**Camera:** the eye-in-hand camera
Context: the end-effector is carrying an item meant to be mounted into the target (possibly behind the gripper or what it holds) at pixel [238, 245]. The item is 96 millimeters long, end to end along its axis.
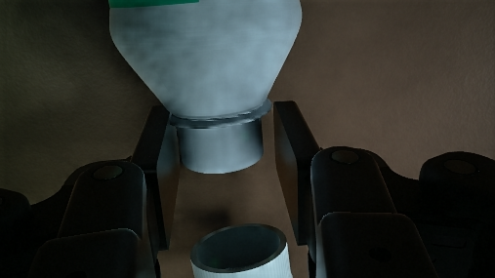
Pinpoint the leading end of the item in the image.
(223, 156)
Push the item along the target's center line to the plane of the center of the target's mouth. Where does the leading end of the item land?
(238, 245)
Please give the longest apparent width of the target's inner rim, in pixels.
85
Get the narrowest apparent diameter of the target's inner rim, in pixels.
40
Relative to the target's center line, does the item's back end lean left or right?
right
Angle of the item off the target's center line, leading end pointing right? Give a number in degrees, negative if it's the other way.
-3
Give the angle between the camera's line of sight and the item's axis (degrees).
67
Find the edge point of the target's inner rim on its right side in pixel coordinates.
(279, 237)
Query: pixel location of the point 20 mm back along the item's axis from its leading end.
(215, 89)
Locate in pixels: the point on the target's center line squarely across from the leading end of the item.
(222, 156)
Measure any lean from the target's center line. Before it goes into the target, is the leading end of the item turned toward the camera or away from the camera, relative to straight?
away
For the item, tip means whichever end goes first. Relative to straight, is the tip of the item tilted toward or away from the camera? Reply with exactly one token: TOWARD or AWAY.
AWAY
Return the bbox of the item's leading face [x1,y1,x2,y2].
[182, 141, 263, 174]
